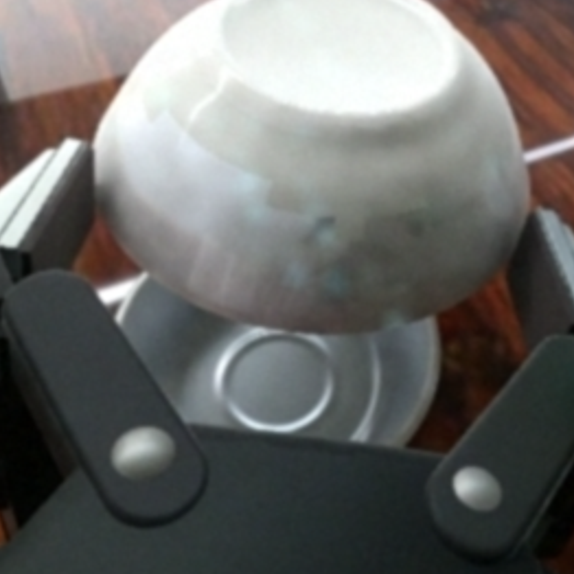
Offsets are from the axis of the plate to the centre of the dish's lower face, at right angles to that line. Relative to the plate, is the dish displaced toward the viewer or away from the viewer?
Away from the viewer

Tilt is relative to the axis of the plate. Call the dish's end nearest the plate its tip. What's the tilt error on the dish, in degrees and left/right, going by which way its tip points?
5.4° left

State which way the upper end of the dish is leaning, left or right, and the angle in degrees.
Right, 5.4 degrees

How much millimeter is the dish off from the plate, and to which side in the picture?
10 mm to the right
